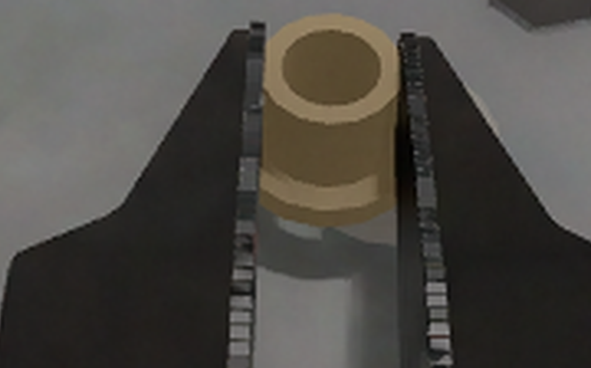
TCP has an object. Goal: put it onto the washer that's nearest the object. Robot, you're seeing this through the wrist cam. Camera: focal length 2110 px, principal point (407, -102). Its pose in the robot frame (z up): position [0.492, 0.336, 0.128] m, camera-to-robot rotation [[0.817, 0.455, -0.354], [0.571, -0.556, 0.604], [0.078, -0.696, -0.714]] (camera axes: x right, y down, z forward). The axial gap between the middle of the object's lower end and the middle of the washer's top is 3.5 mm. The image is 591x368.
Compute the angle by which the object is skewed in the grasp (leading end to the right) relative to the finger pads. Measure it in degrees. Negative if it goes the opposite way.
0

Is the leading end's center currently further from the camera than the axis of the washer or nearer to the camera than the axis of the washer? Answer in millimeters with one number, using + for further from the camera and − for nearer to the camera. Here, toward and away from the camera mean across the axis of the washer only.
-4.0

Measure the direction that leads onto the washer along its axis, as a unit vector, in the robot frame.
[0.00, 0.00, -1.00]

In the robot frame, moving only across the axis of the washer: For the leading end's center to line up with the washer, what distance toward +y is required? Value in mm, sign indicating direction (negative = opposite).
5.9

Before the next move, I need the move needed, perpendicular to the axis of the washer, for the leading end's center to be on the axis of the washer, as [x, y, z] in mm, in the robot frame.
[2.2, 5.9, 0.0]

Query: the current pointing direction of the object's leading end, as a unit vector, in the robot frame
[0.02, 0.00, -1.00]
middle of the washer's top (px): (395, 141)
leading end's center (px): (327, 148)
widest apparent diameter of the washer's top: 213 px
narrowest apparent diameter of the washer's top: 169 px
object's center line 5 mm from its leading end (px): (329, 104)
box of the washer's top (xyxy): [288, 59, 500, 229]
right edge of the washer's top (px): (502, 152)
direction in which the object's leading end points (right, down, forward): [-0.06, 0.71, 0.70]
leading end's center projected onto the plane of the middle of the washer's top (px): (324, 177)
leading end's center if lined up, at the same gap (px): (398, 112)
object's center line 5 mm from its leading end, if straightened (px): (330, 105)
